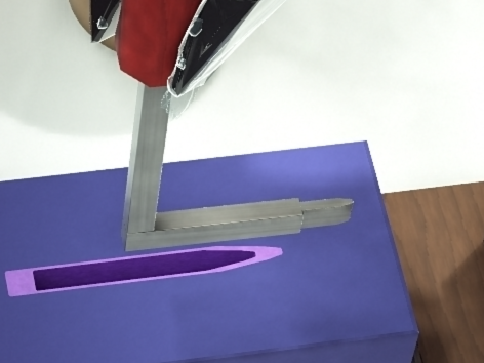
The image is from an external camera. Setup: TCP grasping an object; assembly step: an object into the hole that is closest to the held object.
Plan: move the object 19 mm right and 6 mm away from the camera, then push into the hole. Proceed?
No. That move goes the wrong way. Move the object 19 mm left and 6 mm away from the camera. Then push it straight in.
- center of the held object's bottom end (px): [236, 230]
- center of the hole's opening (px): [146, 267]
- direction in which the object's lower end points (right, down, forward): [-0.13, 0.56, 0.82]
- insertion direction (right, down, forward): [-0.11, 0.55, 0.83]
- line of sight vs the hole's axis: 33.0 degrees

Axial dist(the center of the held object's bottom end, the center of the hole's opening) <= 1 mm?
no
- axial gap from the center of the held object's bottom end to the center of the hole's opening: 28 mm
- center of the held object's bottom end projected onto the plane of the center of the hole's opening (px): [226, 298]
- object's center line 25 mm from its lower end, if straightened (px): [246, 165]
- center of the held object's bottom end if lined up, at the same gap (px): [152, 199]
